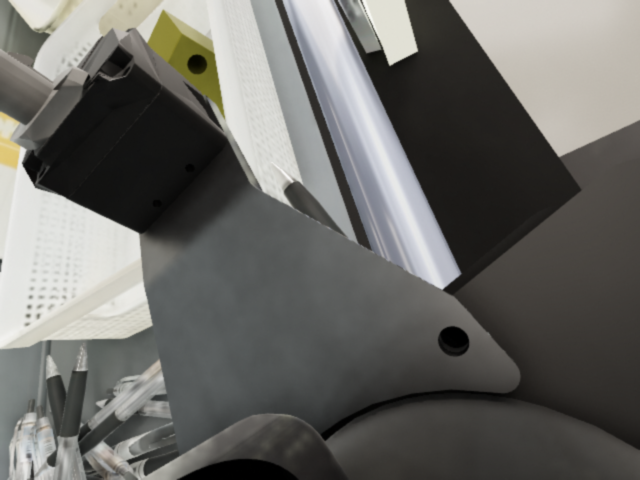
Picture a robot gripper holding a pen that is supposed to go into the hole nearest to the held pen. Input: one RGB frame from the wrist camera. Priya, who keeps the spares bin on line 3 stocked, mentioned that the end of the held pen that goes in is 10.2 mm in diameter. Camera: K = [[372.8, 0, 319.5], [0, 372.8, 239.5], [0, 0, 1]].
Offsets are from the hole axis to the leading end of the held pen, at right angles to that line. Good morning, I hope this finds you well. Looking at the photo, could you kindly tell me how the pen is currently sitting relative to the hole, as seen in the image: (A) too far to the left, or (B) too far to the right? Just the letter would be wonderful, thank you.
A

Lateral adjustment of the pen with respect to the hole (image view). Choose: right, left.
Right

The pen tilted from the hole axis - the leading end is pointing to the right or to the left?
left

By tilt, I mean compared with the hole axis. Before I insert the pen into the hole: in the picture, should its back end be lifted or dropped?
Lifted

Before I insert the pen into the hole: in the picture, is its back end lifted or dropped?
Dropped

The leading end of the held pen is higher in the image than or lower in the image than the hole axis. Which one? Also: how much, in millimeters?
higher, 3 mm
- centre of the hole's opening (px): (197, 64)
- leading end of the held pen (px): (271, 163)
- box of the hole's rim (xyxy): [187, 54, 207, 74]
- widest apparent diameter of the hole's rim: 20 px
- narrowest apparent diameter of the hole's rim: 19 px
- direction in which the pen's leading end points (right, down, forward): [-0.59, -0.74, 0.32]
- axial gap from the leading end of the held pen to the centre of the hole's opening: 105 mm
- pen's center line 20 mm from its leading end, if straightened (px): (292, 191)
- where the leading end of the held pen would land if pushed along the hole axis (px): (194, 60)
